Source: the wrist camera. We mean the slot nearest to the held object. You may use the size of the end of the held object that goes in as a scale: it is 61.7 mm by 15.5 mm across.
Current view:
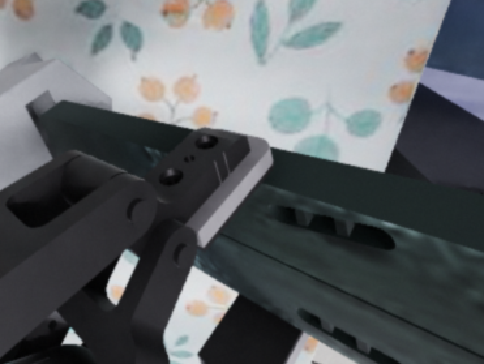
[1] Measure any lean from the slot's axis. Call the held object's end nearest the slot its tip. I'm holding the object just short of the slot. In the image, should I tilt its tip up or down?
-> Down
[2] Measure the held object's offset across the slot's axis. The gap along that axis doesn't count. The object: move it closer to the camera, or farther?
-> Closer
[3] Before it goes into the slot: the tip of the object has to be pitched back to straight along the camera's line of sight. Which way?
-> Toward the lens
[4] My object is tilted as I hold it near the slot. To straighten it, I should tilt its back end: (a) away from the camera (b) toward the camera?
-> a
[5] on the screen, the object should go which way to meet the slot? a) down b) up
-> b
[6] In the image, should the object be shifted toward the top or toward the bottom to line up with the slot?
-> Toward the top
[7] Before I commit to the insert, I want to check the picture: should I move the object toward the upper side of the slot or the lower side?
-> Move it toward the upper side in the picture.
